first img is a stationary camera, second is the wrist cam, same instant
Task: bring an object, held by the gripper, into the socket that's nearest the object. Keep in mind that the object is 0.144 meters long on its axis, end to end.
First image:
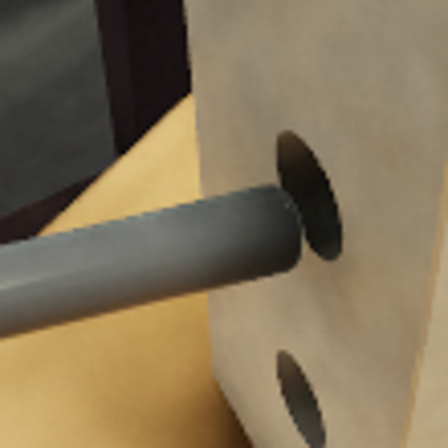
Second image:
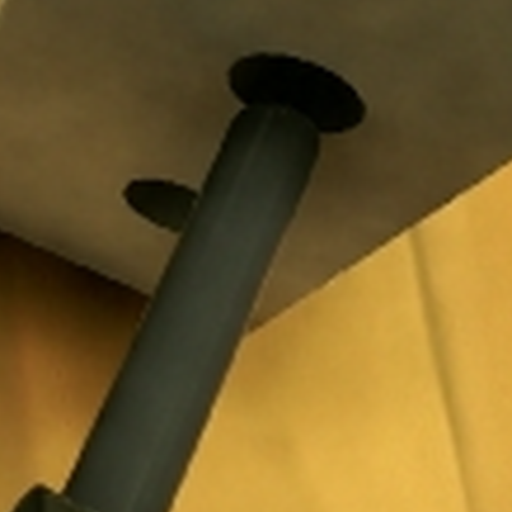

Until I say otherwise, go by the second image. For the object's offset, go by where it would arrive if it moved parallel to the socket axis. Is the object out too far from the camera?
Yes
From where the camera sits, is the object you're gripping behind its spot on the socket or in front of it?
Behind
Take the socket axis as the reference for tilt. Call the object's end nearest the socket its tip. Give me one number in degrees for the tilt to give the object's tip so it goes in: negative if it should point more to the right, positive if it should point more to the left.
+4.1°
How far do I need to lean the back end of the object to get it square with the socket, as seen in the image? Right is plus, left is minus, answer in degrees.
4.1°
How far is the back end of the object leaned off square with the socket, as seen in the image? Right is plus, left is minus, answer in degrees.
-4.1°
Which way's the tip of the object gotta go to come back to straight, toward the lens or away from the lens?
Toward
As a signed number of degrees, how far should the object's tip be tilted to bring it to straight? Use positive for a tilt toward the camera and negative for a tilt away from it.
+5.8°
